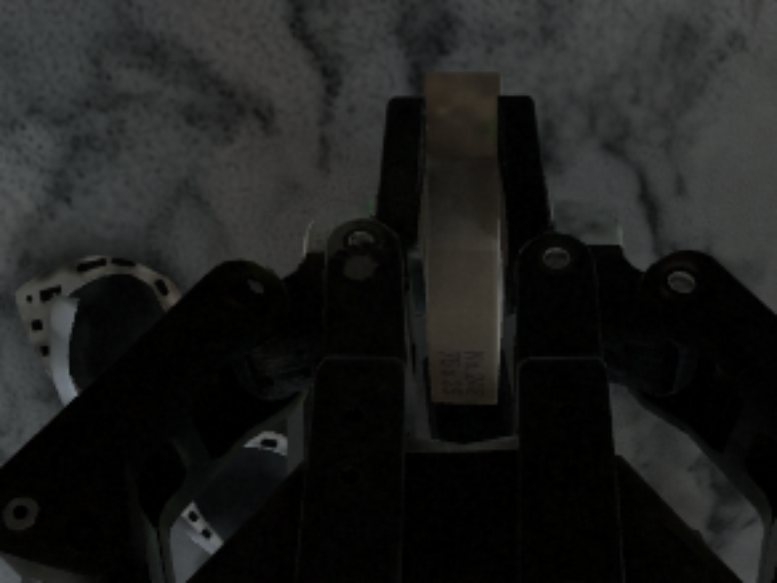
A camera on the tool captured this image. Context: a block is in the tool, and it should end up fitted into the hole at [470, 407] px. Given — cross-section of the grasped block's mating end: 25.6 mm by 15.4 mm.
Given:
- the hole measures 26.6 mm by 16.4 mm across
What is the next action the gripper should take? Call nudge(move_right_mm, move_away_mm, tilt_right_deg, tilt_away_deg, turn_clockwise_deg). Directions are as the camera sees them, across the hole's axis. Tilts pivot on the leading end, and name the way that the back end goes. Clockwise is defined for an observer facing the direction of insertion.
nudge(-0.1, -10.7, 0, -1, -10)
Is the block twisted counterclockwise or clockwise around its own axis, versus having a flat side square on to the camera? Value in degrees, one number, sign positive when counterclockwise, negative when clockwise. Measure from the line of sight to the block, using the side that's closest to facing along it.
-7
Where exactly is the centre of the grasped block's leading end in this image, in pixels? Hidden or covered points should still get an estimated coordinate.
(467, 361)
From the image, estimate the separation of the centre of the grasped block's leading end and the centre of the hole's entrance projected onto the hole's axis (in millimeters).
4 mm
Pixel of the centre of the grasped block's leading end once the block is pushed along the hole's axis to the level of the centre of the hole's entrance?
(468, 370)
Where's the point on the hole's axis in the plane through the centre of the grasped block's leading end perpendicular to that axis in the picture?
(470, 399)
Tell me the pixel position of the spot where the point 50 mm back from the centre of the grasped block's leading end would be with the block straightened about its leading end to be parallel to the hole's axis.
(457, 216)
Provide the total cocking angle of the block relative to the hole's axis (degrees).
1°
